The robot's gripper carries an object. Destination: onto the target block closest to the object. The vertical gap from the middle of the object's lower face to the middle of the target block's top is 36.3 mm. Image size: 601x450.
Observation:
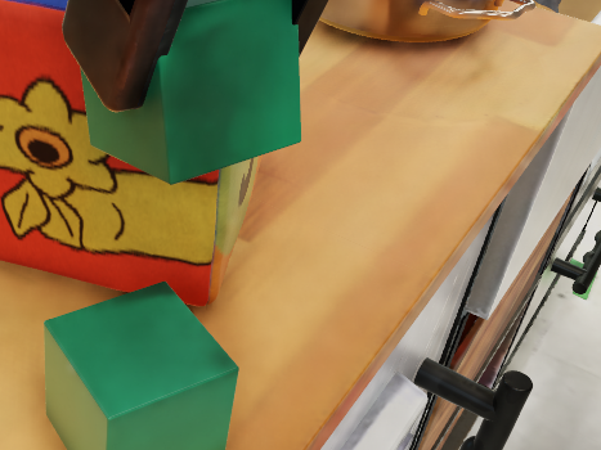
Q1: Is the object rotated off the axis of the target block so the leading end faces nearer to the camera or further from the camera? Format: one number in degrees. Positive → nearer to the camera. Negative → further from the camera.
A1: 13
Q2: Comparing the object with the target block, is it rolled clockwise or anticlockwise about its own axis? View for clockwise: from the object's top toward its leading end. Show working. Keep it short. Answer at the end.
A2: Across its leading end, its midline runs from (127, 165) to (253, 125)
Matched to the target block, that would run from (125, 164) to (255, 126)
So it's rolled about 3° anticlockwise
So: anticlockwise
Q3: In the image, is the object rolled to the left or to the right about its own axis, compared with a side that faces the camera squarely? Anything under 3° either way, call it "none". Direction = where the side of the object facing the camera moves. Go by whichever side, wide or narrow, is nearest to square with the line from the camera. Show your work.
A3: Across its leading end, its midline runs from (127, 165) to (253, 125)
Square to the camera, that would run from (116, 151) to (269, 137)
So it's rolled about 33° to the right
So: right
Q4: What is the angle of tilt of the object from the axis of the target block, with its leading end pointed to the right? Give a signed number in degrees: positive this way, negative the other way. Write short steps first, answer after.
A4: Leading end at (192, 144)
20 mm back along its center line: (184, 41)
If it were straight, that would be at (202, 49)
The difference has a component of 18.4 px to the left
At about 5.58 px/mm, that's 18.4 / 5.58 = 3.3 mm
Its top leans asin(3.3 / 20) = 9° that way, so its leading end points to the right
So: 9
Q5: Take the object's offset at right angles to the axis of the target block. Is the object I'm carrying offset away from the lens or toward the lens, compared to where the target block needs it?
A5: It's offset away from the lens.
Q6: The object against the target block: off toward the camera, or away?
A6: away
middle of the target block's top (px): (139, 343)
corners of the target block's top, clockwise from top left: (41, 319), (165, 278), (241, 367), (108, 420)
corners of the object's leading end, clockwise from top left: (89, 146), (210, 110), (302, 142), (170, 186)
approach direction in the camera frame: [-0.04, 0.79, 0.62]
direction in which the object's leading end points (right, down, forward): [0.11, 0.90, 0.42]
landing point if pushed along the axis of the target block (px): (178, 286)
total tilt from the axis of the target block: 16°
